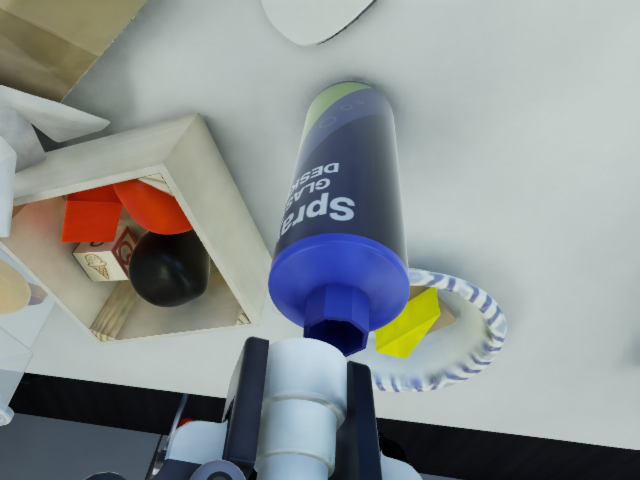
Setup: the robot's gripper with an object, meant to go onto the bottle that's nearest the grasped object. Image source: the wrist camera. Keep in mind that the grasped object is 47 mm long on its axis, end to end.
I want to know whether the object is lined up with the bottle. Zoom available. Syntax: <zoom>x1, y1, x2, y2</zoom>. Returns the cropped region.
<zoom>200, 240, 440, 480</zoom>
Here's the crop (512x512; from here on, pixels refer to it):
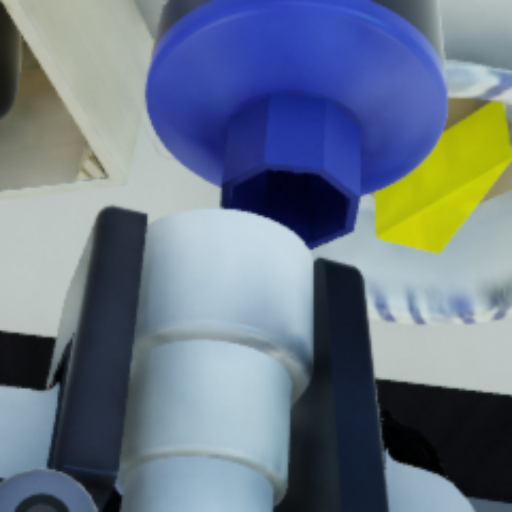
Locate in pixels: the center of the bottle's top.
[288, 209]
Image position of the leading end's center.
[219, 264]
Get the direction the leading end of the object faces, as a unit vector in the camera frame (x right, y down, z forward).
[0.04, -0.65, 0.76]
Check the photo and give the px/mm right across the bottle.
6.6
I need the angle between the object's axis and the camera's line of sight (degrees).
56.8
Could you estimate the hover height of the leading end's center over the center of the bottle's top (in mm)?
9.6
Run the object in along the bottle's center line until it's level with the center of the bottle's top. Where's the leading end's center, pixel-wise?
[226, 209]
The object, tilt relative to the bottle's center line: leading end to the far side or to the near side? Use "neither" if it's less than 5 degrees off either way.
neither
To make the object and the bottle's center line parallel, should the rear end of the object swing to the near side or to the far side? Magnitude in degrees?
0.5 degrees to the far side
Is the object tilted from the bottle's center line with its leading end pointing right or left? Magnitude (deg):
2.2 degrees left
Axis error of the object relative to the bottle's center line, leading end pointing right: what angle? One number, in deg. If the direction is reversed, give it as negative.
-2.2
